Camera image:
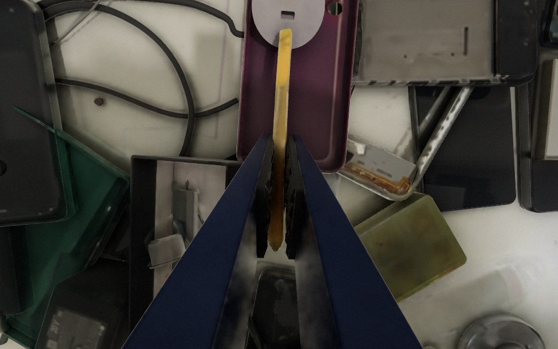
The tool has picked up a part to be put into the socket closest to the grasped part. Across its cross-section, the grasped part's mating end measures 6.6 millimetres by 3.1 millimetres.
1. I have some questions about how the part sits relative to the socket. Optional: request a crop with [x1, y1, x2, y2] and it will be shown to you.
[230, 0, 330, 100]
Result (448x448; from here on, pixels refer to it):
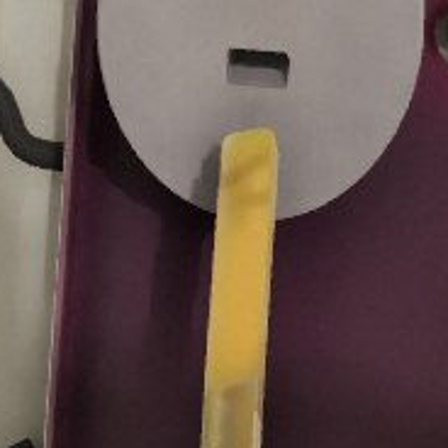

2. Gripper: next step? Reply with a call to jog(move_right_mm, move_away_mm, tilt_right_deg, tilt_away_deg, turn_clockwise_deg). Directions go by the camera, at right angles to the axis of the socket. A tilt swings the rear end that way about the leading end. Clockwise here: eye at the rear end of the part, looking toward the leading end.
jog(0.2, -4.2, -1, -2, 17)

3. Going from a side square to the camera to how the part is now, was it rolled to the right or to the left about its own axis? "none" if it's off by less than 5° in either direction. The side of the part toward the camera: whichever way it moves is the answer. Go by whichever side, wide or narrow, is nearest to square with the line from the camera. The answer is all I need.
left
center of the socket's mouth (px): (257, 69)
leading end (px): (250, 139)
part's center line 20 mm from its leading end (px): (242, 280)
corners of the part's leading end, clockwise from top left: (221, 134), (274, 120), (278, 144), (227, 157)
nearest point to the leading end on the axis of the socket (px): (255, 100)
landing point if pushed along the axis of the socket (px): (252, 109)
